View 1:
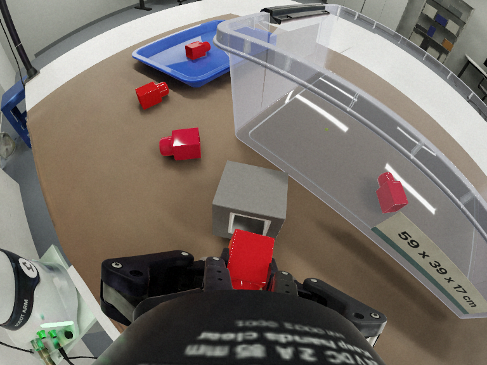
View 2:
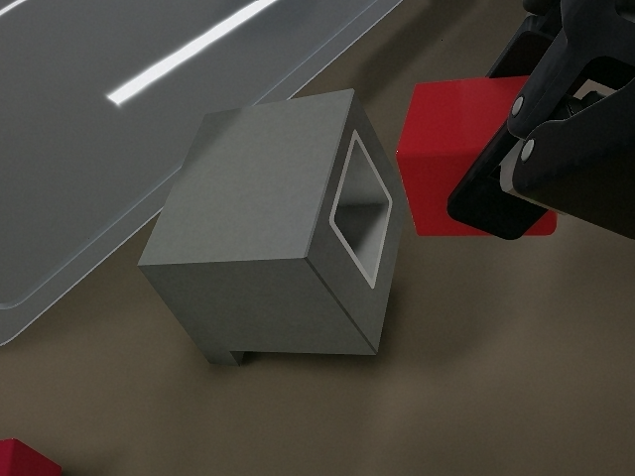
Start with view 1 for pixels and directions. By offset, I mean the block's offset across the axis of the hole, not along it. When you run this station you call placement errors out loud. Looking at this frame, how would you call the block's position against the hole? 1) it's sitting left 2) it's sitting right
2
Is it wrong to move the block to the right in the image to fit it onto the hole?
Yes
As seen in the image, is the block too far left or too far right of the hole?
Too far right
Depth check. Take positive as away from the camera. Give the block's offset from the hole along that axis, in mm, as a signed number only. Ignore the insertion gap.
-16
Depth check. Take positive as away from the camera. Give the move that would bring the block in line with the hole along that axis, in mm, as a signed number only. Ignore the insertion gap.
+16
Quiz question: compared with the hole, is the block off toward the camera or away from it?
Toward it
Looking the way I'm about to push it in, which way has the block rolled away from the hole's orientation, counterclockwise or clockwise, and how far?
Clockwise, 7°.
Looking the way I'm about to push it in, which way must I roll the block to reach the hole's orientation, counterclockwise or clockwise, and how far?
Counterclockwise, 7°.
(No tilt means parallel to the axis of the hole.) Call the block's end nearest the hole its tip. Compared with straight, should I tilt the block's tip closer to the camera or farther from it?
Farther from the camera.
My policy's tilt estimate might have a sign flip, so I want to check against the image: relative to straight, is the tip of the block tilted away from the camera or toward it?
The tip is tilted toward the camera.
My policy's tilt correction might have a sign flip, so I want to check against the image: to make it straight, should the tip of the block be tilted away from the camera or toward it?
The tip should be tilted away from the camera.
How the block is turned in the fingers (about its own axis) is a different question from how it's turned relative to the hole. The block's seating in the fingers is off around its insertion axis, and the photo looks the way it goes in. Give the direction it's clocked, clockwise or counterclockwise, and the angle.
clockwise, 5°
